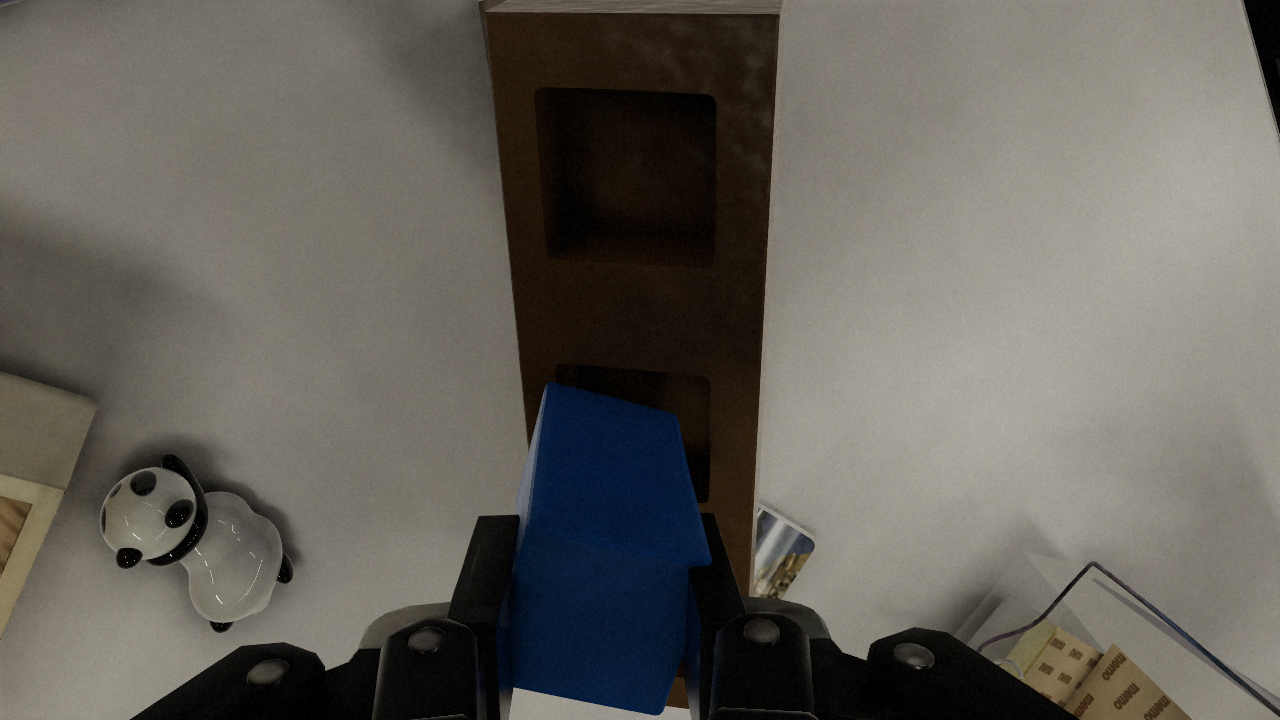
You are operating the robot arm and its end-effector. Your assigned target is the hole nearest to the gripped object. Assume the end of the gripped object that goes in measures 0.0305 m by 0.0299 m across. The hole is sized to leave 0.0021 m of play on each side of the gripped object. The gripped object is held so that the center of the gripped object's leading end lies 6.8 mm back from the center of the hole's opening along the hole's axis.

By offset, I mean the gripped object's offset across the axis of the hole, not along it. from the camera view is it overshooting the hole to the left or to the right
to the left

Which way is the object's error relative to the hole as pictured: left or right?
Left

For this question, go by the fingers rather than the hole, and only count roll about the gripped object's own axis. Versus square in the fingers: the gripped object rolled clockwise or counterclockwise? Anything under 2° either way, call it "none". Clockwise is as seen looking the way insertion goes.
Clockwise

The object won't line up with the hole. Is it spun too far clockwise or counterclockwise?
It's spun 16° too far clockwise.

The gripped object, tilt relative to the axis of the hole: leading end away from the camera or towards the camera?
Away

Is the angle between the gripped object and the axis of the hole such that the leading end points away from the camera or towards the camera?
Away

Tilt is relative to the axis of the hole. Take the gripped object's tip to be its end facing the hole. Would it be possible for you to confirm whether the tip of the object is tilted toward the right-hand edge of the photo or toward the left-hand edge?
It is tilted toward the left-hand edge.

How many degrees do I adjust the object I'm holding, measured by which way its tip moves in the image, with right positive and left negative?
9°

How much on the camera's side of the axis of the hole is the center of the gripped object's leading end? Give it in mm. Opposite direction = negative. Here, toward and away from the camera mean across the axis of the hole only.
-4.3

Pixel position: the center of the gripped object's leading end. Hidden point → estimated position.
(596, 459)

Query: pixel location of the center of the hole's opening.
(634, 435)

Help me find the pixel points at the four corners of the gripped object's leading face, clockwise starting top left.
(546, 380), (681, 412), (644, 533), (514, 504)

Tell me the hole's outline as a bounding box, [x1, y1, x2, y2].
[554, 363, 711, 503]

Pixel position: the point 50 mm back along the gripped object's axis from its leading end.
(596, 587)

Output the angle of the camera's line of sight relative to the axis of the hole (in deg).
36°

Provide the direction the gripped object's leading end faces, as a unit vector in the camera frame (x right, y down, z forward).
[-0.04, -0.33, 0.94]

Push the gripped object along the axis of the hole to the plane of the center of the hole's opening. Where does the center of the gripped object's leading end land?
(603, 441)

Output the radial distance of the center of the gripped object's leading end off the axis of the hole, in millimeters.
7.5 mm
